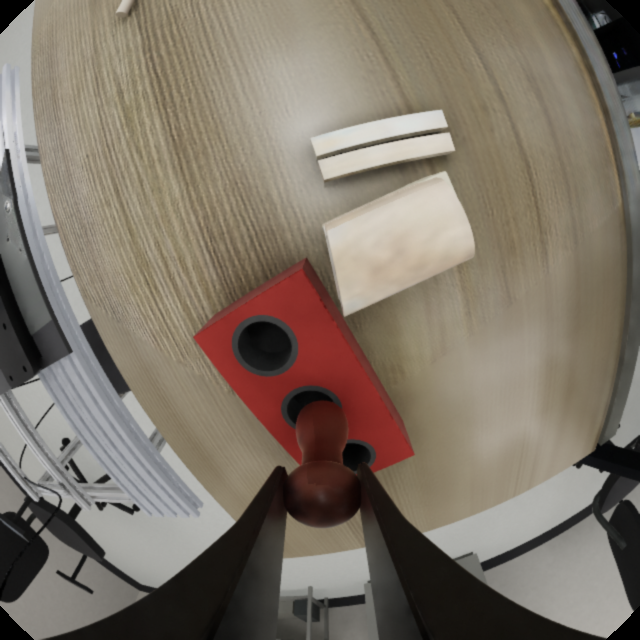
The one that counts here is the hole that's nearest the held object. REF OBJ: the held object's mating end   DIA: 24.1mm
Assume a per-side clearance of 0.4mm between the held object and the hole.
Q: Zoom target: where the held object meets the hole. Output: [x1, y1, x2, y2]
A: [210, 360, 450, 600]
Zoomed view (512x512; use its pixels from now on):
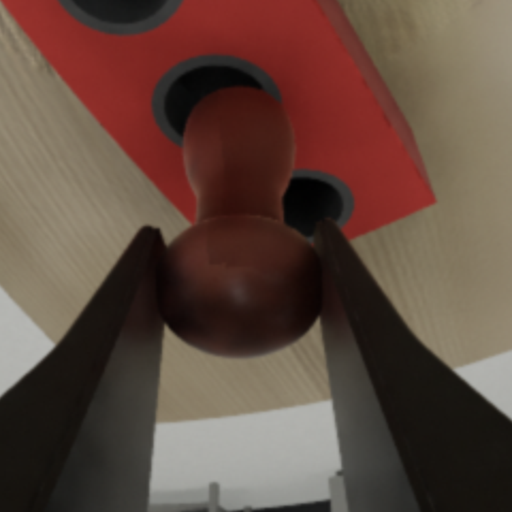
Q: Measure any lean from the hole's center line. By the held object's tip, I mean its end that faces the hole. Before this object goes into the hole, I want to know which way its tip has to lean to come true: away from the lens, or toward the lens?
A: Toward the lens
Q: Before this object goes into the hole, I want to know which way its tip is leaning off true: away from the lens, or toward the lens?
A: Away from the lens
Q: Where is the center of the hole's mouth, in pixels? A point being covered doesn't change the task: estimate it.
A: x=216, y=108
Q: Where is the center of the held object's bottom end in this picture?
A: x=239, y=129
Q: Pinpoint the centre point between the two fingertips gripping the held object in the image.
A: x=231, y=235
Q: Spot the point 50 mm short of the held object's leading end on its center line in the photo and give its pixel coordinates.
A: x=239, y=296
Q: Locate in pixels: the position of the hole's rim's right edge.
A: x=269, y=109
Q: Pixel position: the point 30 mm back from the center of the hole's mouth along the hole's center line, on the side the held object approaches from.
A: x=212, y=199
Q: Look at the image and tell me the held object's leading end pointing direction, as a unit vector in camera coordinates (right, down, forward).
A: [0.01, -0.24, 0.97]
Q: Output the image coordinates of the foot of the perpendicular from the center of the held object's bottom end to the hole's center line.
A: x=215, y=130
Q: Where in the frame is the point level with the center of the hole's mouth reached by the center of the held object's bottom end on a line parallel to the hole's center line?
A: x=239, y=107
